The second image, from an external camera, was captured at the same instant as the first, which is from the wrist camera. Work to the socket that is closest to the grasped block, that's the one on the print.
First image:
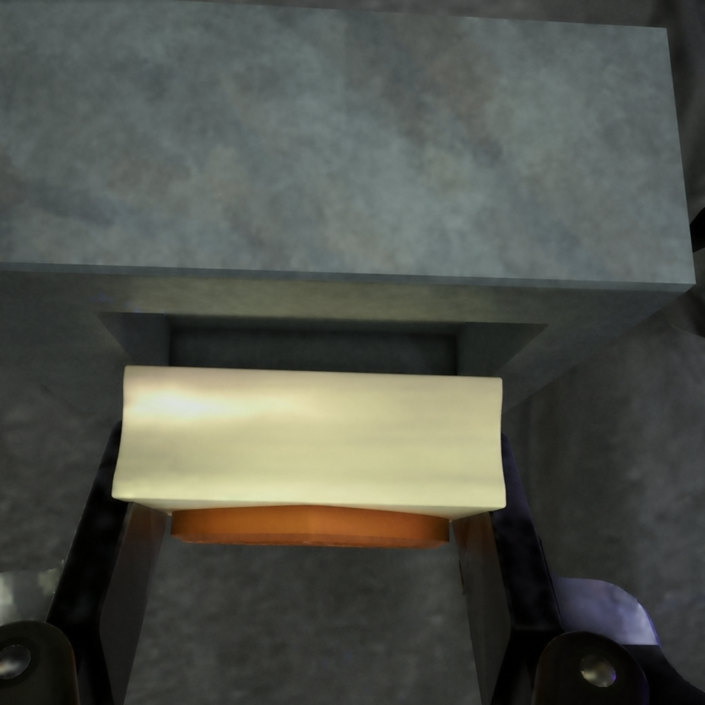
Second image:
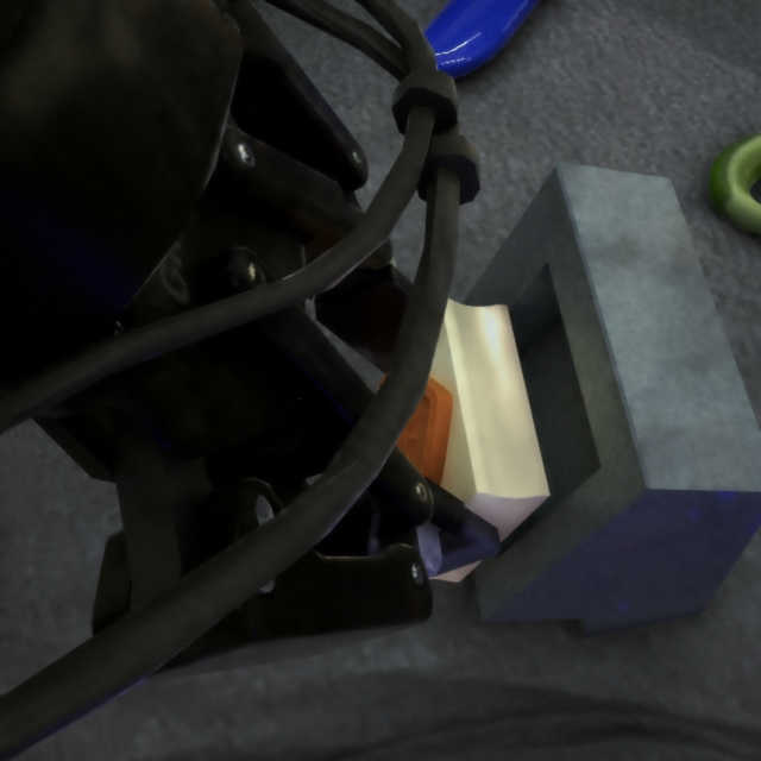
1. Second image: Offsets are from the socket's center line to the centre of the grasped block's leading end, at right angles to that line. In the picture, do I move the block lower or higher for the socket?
Move it higher in the picture.
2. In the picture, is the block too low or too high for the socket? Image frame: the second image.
It's too low in the picture.
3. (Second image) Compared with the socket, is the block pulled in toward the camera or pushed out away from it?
Pushed out
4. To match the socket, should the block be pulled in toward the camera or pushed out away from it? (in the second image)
Pulled in
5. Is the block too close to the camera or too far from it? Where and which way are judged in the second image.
Too far
